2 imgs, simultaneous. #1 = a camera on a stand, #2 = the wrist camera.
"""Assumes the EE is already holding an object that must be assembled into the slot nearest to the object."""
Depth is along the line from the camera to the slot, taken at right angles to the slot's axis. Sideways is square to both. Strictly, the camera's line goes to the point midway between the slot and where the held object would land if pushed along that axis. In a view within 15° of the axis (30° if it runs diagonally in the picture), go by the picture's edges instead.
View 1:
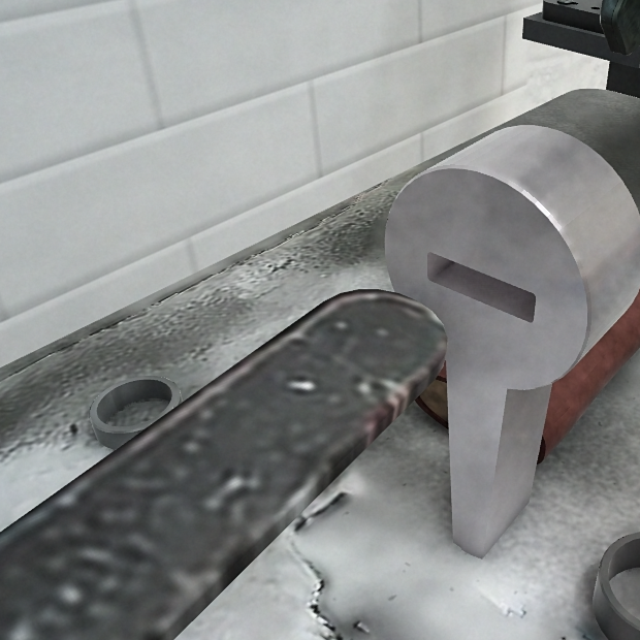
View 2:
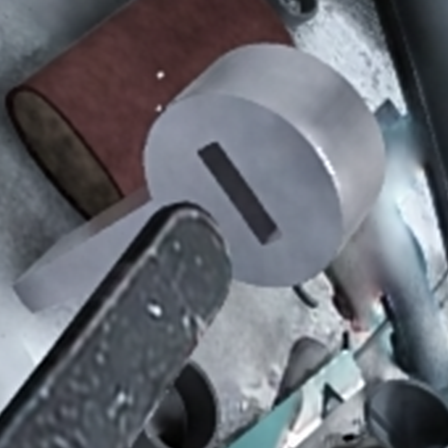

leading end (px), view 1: (416, 308)
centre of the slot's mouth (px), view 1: (479, 286)
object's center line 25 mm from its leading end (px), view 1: (309, 398)
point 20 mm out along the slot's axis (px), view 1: (405, 344)
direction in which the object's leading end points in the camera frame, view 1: [0.47, -0.51, 0.72]
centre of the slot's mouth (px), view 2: (240, 194)
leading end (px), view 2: (211, 227)
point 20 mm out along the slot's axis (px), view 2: (189, 250)
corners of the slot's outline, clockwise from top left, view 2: (195, 151), (216, 140), (284, 237), (262, 246)
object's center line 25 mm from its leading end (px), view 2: (149, 315)
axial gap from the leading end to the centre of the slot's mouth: 16.0 mm
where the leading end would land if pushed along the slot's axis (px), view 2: (252, 182)
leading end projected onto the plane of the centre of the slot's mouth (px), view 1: (475, 264)
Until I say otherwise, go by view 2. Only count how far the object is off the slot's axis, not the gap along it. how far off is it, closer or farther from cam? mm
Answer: closer, 4.1 mm
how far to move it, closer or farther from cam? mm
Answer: farther, 4.1 mm
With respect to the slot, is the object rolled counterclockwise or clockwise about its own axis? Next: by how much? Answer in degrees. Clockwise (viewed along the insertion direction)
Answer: 10 degrees clockwise
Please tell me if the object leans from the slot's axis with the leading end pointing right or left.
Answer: left
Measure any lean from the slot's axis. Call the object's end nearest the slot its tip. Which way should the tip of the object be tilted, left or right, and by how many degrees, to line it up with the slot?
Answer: Right, 5 degrees
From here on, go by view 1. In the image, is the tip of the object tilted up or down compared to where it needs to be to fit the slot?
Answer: up
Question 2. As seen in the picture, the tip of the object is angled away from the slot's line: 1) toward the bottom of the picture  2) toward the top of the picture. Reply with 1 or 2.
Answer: 2
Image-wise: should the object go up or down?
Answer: Down
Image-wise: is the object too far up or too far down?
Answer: Too far up
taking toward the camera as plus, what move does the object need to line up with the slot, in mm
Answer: -2.4 mm
